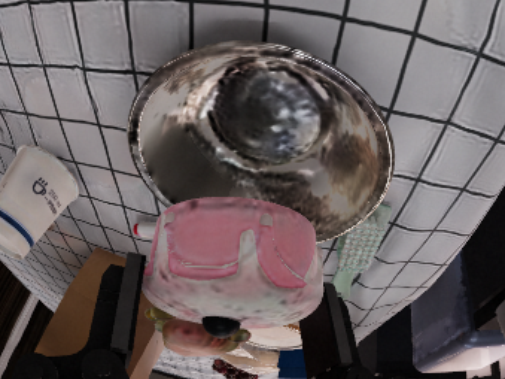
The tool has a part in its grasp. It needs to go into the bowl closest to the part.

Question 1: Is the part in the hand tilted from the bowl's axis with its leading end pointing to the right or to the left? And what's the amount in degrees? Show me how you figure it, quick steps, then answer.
Leading end at [238, 229]
50 mm back along its center line: [229, 350]
If it were straight, that would be at [209, 343]
The difference has a component of 22.0 px to the right
At about 2.81 px/mm, that's 22.0 / 2.81 = 7.8 mm
Its rear end leans asin(7.8 / 50) = 9° that way, so its leading end points to the left
So: Left, 9°

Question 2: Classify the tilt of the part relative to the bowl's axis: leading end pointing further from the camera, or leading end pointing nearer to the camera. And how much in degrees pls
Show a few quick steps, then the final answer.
If it were straight, the part would be seen about 56° from end-on
It's seen about 69° from end-on
Its rear end leans 69 - 56 = 13° further from the camera, so its leading end points nearer to the camera
So: Nearer, 13°

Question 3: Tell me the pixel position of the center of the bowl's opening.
[254, 173]

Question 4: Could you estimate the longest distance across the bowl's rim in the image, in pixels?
254 px

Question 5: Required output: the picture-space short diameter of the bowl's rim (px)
188 px

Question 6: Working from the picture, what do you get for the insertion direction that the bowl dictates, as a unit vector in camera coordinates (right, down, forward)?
[0.21, -0.65, 0.73]

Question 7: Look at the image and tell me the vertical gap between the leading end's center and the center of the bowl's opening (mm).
34.3 mm

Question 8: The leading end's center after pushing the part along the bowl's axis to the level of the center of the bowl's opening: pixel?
[252, 172]

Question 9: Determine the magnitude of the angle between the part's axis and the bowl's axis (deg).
15°
